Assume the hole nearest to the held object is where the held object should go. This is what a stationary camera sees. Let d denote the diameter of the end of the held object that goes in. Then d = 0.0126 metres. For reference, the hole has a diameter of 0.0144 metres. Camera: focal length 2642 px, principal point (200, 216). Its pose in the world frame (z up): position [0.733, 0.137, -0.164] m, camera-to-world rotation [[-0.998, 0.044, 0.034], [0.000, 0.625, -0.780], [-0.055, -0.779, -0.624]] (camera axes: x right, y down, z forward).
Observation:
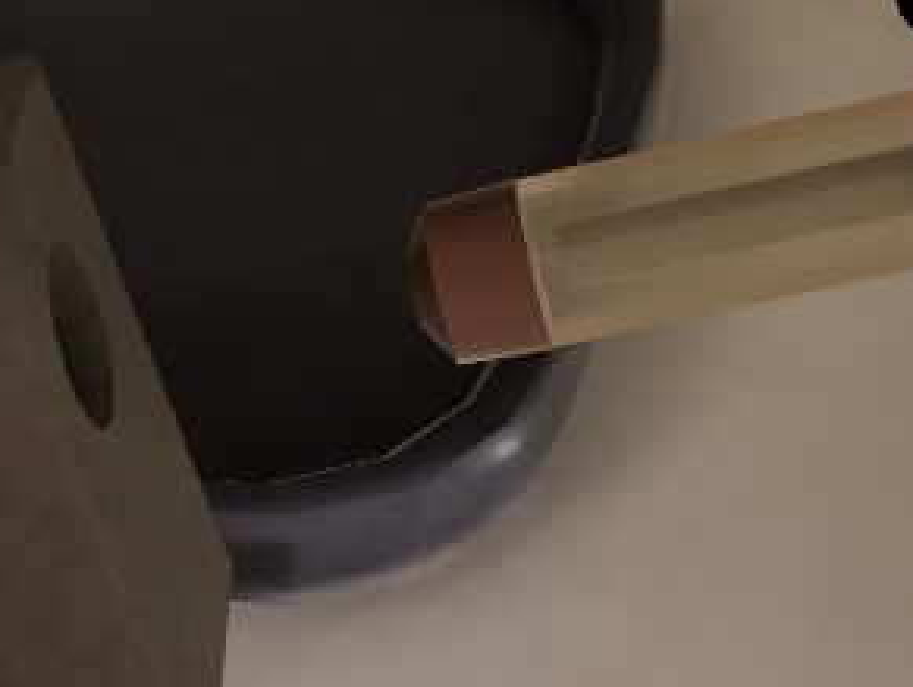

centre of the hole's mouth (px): (81, 334)
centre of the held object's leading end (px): (415, 290)
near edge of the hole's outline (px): (56, 340)
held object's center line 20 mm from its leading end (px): (684, 230)
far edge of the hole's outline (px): (104, 329)
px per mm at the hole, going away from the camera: 3.3
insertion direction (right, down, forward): [-0.95, 0.25, 0.20]
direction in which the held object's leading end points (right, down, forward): [-0.96, 0.22, 0.17]
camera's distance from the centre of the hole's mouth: 19.9 cm
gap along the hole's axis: 25.0 mm
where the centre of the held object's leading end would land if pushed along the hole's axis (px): (95, 370)
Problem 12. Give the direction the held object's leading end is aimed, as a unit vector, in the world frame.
[0.97, 0.00, -0.23]
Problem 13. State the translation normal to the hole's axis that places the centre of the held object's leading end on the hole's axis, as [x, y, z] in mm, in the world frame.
[0.8, -0.6, 3.0]
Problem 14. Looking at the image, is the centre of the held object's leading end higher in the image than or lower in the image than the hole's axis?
lower
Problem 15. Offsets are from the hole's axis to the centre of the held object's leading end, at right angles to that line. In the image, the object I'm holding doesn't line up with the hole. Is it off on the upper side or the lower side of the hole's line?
lower
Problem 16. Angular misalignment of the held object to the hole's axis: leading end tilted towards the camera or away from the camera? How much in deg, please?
2° towards
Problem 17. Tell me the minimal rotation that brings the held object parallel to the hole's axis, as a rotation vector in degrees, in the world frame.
[0, 2, 0]
